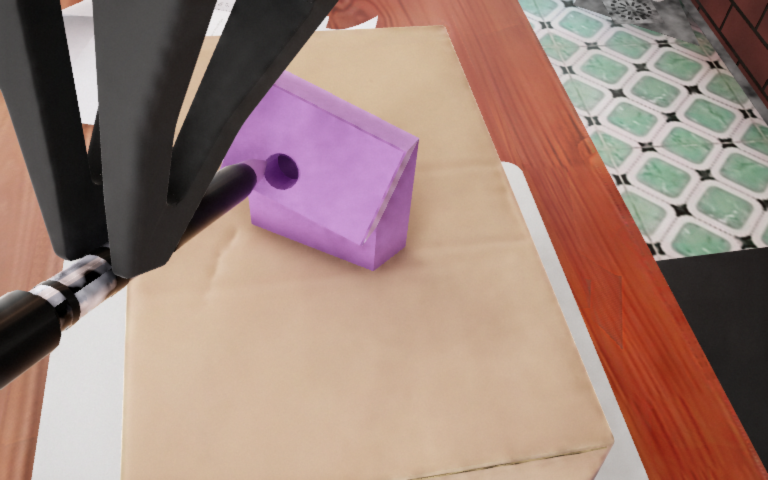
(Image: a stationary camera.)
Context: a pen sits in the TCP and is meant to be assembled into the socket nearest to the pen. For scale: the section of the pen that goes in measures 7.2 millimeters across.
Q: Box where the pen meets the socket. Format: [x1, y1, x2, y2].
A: [200, 100, 330, 230]
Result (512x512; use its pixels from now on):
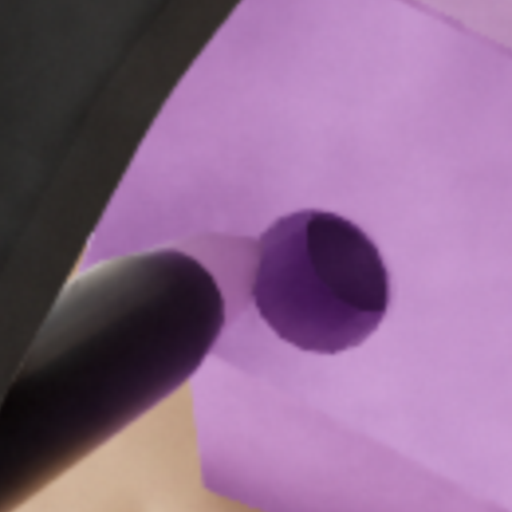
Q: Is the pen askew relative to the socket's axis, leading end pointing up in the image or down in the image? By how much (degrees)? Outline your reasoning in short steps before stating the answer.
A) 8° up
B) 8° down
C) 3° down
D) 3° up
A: Leading end at (264, 240)
30 mm back along its center line: (64, 377)
If it were straight, that would be at (82, 353)
The difference has a component of 26.7 px down in the image
At about 15.29 px/mm, that's 26.7 / 15.29 = 1.7 mm
Its back end leans asin(1.7 / 30) = 3° that way, so its leading end points up in the image
So: D
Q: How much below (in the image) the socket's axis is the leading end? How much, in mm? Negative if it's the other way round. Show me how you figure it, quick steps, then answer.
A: Leading end at (264, 240), socket at (318, 282)
Gap along the axis ≈ 0.2 mm
Pushed straight in, it lands at (265, 239)
Its miss has a component of 39.7 px up in the image
Scale that way ≈ 13.43 px/mm
Offset = 39.7 / 13.43 = 3.0 mm
So: -3.0
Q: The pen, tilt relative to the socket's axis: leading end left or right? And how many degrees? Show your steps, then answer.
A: Leading end at (264, 240)
30 mm back along its center line: (64, 377)
If it were straight, that would be at (82, 353)
The difference has a component of 21.5 px left
At about 14.66 px/mm, that's 21.5 / 14.66 = 1.5 mm
Its back end leans asin(1.5 / 30) = 3° that way, so its leading end points right
So: 3° right
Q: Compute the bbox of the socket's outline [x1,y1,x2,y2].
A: [249, 209, 388, 354]
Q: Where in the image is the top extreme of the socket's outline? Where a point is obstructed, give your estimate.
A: (314, 208)
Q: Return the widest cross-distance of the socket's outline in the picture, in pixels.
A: 151
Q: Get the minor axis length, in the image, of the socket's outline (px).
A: 132
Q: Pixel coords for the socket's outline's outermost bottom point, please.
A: (322, 354)
